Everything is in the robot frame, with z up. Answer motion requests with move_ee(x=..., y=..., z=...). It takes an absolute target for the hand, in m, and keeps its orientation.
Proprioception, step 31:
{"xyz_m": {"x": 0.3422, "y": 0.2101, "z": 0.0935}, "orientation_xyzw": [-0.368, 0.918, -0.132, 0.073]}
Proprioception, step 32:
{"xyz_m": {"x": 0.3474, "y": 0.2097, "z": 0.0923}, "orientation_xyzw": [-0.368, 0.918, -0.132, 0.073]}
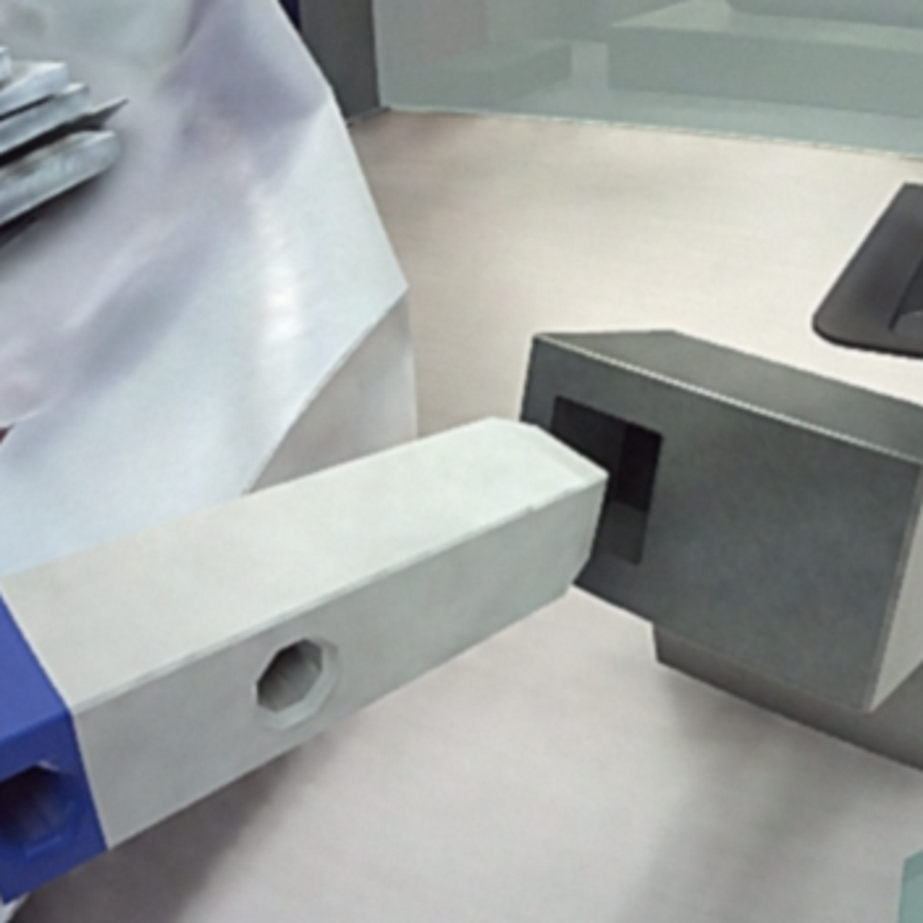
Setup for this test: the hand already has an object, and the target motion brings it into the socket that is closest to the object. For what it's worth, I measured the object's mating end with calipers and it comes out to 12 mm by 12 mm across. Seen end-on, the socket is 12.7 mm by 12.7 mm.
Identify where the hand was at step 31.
{"x": 0.3422, "y": 0.2101, "z": 0.0935}
